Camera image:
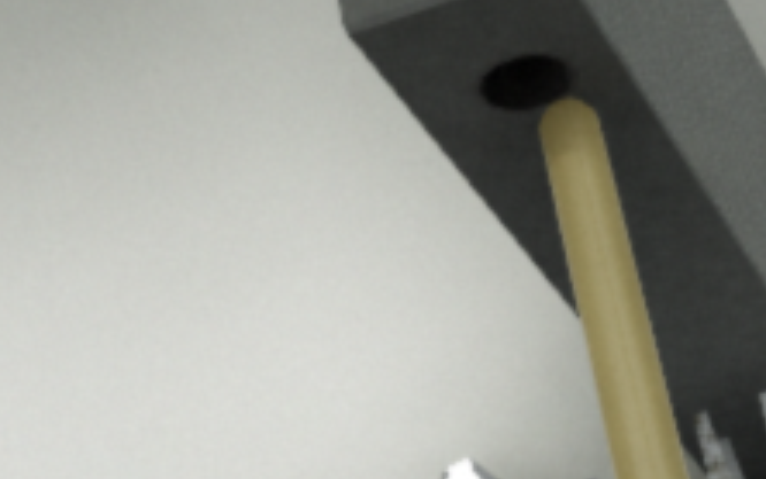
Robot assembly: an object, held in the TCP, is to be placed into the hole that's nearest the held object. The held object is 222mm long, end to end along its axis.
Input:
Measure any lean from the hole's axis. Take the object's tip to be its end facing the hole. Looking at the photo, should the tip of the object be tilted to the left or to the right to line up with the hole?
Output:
To the right.
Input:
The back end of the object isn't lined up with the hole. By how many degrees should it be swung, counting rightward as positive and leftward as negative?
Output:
-2°
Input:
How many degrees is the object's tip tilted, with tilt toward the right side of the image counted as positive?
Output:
-2°
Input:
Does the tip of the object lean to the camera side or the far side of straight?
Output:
It leans to the far side, by 2°.
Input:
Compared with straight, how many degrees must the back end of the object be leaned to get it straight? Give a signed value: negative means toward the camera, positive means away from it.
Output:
+2°
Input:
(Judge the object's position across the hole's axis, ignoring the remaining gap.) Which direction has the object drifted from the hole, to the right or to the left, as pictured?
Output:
It has drifted to the right.
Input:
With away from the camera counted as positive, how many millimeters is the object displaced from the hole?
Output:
1.6 mm
